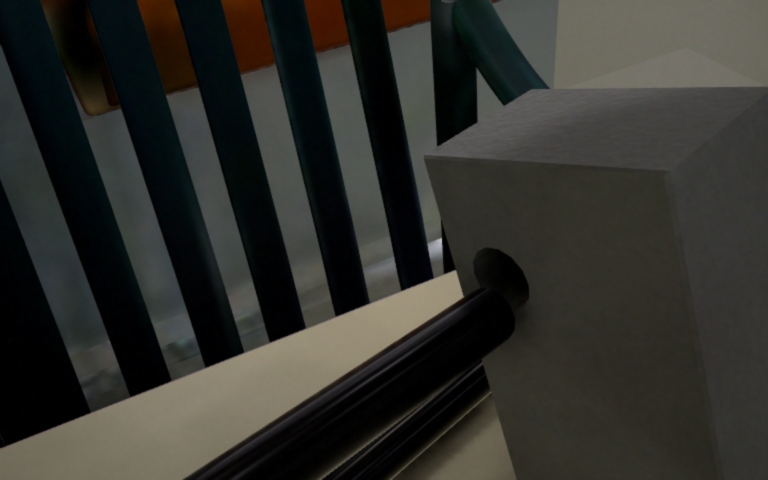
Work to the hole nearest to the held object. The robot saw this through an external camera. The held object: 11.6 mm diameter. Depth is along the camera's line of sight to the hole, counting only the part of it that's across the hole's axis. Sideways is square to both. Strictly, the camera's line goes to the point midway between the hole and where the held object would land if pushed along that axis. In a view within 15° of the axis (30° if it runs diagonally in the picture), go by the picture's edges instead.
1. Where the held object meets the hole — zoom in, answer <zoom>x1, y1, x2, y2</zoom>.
<zoom>310, 180, 560, 430</zoom>
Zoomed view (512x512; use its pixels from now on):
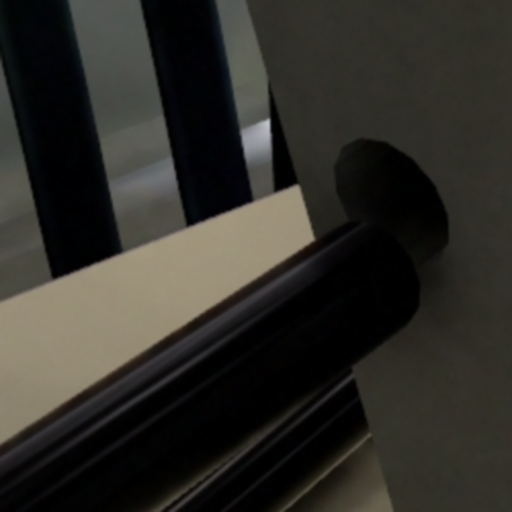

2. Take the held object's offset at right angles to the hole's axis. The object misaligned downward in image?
Yes

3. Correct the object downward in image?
No

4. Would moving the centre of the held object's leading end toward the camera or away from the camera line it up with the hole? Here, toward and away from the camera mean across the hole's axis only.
Toward

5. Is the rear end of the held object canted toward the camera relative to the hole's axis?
Yes

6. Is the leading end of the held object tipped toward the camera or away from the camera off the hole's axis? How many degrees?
Away, 12.1 degrees

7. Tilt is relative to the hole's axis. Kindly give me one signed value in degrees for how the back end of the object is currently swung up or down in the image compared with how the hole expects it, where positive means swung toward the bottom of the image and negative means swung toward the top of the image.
-2.8°
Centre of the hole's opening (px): (390, 203)
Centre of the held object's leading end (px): (368, 277)
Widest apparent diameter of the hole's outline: 145 px
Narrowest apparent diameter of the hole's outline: 89 px
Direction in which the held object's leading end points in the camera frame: [0.63, -0.33, 0.70]
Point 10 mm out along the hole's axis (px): (322, 256)
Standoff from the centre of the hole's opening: 4 mm
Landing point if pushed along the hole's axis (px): (393, 257)
